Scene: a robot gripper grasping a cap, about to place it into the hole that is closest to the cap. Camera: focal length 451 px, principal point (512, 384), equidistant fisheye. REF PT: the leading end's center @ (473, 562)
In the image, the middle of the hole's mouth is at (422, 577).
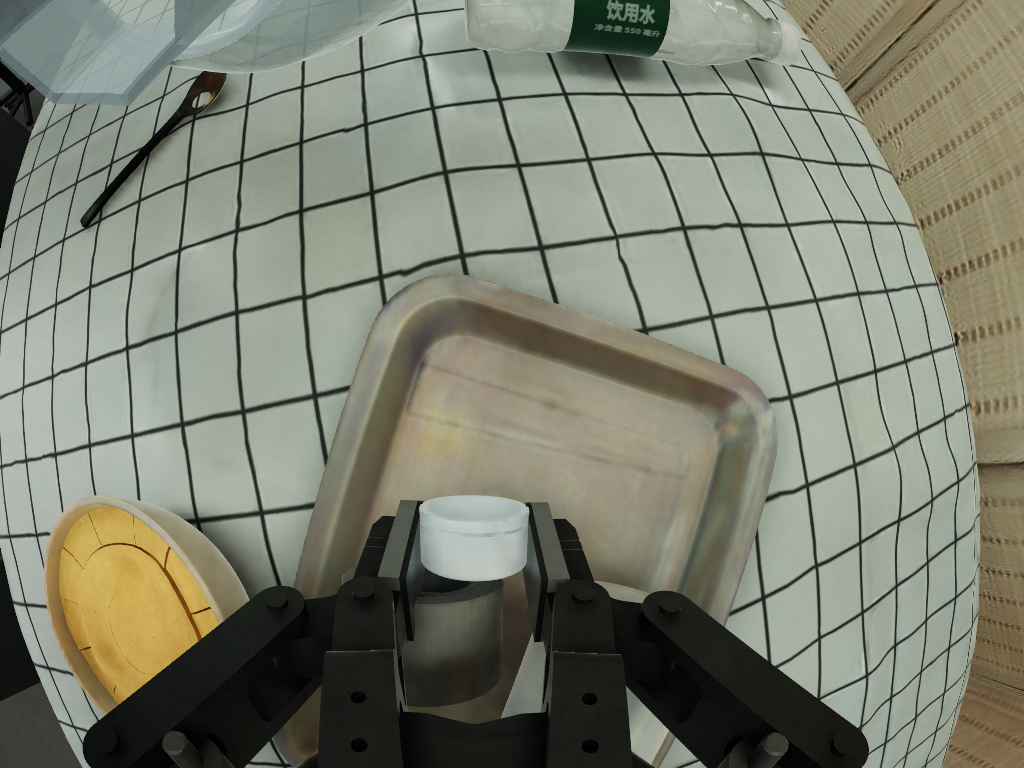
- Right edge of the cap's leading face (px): (526, 561)
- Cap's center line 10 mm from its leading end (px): (474, 529)
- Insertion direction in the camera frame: [-0.02, 0.99, -0.14]
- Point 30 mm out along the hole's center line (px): (422, 481)
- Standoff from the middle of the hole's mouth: 7.4 mm
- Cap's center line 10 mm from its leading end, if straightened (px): (474, 528)
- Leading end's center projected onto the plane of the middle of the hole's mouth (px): (473, 586)

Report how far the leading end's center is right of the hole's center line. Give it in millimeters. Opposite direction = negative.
+15.2

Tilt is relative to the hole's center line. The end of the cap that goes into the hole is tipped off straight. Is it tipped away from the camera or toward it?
away

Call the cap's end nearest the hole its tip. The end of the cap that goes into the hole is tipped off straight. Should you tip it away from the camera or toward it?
toward

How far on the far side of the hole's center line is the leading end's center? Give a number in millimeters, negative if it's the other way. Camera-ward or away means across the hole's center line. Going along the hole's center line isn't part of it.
-8.2

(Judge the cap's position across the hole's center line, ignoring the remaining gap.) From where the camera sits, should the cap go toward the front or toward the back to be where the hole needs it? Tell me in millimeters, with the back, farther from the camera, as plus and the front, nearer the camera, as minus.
+8.2 mm
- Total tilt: 6°
